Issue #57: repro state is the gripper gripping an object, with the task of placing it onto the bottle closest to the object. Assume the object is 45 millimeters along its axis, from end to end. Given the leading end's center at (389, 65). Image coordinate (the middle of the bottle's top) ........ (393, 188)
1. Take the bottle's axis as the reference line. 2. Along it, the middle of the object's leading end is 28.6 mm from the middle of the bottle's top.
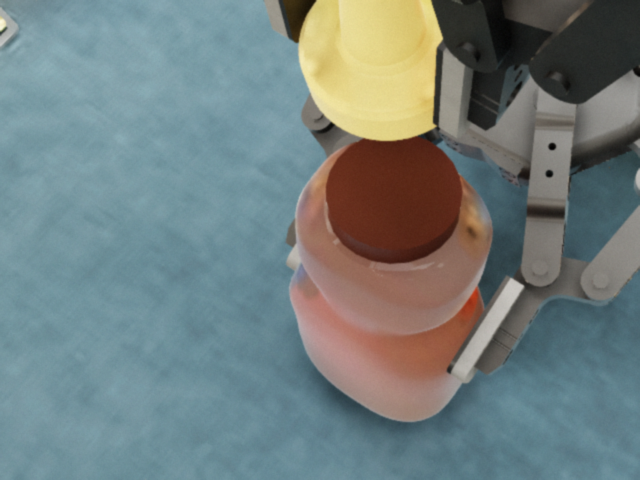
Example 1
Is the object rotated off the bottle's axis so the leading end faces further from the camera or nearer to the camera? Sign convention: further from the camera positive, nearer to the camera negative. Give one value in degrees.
9.2

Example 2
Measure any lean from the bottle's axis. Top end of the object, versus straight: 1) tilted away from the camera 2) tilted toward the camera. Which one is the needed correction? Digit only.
1

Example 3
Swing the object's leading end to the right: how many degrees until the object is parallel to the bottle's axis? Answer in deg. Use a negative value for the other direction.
-4.4

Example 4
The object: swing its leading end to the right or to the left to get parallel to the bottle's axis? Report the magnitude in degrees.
4.4° left

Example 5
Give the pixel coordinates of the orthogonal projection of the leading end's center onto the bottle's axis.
(397, 128)

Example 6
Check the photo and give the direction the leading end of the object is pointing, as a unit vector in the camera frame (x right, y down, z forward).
[0.13, 0.31, 0.94]

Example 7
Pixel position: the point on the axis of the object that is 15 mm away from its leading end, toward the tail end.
(386, 33)

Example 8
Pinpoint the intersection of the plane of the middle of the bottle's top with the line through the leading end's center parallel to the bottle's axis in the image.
(387, 129)

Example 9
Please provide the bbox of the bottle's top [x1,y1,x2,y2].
[326, 132, 461, 249]

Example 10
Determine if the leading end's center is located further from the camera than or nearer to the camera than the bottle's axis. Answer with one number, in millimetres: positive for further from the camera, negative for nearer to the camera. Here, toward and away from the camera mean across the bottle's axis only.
18.9

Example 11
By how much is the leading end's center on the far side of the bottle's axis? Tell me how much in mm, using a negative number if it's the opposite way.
18.9

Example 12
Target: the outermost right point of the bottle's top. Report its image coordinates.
(463, 192)
